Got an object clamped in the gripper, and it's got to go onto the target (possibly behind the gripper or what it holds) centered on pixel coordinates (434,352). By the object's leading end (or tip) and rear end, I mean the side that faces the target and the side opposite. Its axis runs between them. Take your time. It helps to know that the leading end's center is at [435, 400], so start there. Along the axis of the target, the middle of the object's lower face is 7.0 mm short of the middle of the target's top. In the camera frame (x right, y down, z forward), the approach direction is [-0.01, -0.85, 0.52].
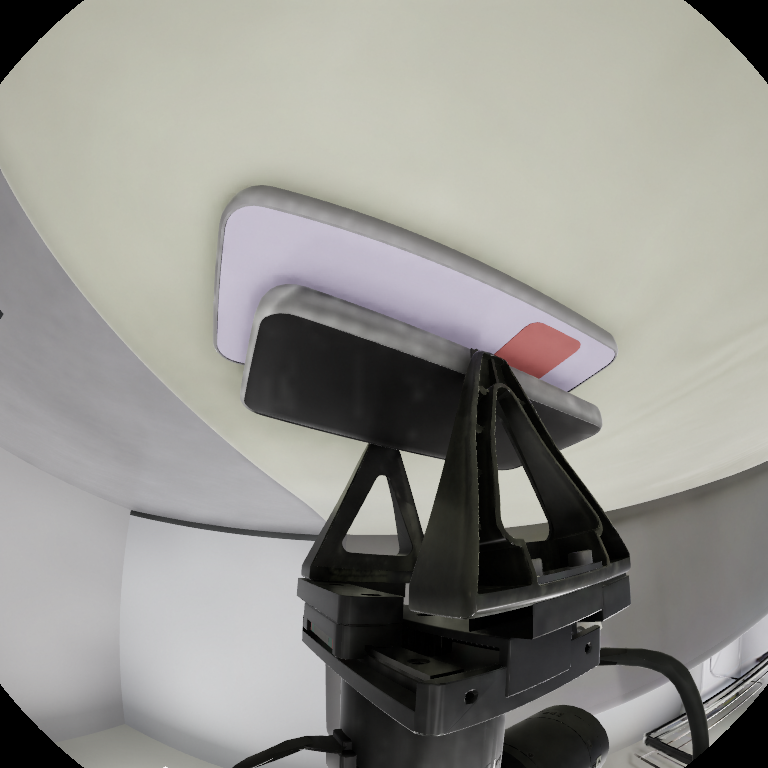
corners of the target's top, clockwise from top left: [221, 189], [627, 354], [517, 425], [211, 359]
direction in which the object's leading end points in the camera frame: [0.07, -0.85, 0.52]
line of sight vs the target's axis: 54 deg
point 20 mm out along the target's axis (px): [439, 399]
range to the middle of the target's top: 12.6 cm
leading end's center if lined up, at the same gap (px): [436, 368]
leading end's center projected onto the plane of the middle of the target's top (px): [434, 386]
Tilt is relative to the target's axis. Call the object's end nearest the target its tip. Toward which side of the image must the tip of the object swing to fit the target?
Left
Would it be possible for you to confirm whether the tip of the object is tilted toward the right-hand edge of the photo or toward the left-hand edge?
It is tilted toward the right-hand edge.
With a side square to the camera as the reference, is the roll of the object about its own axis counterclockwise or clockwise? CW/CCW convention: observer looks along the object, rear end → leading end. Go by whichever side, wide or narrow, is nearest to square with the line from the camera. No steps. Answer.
clockwise
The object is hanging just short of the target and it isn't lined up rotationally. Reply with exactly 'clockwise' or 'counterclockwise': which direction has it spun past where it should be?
clockwise
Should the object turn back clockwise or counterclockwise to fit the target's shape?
counterclockwise
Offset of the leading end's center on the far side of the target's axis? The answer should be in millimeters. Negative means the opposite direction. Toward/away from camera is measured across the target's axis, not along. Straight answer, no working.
24.8
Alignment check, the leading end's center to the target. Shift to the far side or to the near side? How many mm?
near side, 24.8 mm
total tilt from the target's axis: 4 deg
